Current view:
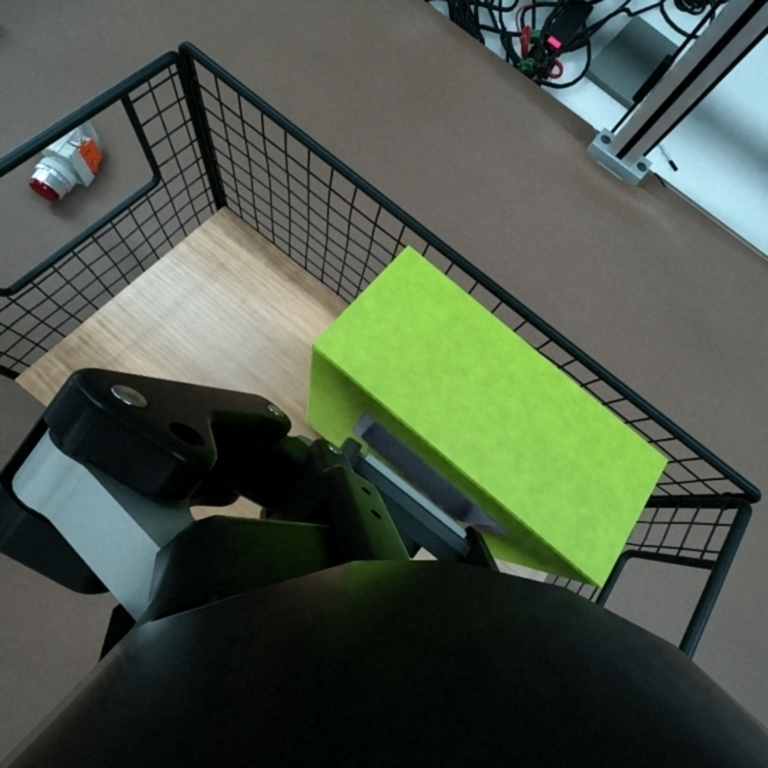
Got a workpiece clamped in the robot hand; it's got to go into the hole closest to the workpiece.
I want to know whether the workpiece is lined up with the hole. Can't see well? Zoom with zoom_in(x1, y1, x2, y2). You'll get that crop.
zoom_in(300, 380, 520, 600)
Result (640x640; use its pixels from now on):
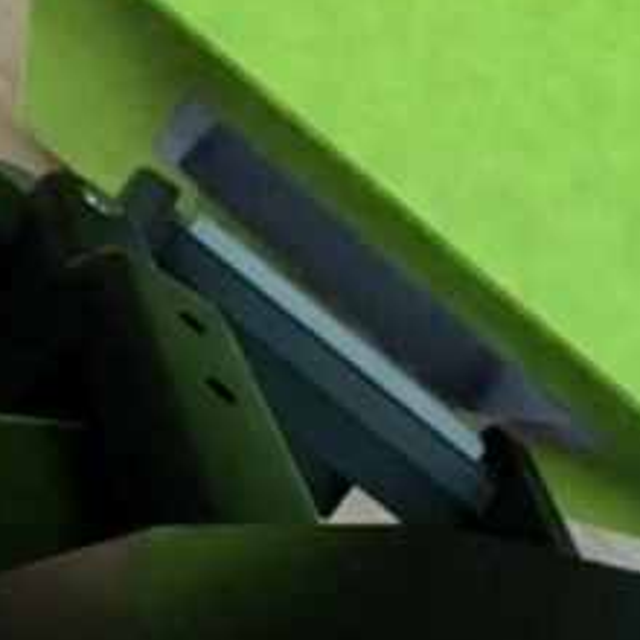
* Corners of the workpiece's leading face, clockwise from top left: (193, 199), (440, 398), (492, 445), (201, 212)
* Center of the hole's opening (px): (354, 281)
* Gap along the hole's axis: 4.2 mm
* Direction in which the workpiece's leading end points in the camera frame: [0.62, -0.77, 0.12]
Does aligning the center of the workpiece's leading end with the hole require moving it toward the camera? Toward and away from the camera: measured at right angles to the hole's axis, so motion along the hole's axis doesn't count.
Yes
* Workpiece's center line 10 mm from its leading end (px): (283, 375)
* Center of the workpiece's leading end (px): (330, 312)
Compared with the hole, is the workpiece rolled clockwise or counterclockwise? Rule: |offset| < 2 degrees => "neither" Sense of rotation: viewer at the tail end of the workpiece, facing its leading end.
neither
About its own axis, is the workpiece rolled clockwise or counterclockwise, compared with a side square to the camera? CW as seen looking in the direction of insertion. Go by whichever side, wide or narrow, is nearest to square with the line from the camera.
Clockwise
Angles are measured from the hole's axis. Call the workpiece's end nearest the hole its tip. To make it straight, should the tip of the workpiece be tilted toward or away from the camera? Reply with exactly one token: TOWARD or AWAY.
AWAY
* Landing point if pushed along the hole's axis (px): (350, 287)
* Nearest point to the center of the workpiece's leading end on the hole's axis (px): (335, 308)
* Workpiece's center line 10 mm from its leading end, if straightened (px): (283, 375)
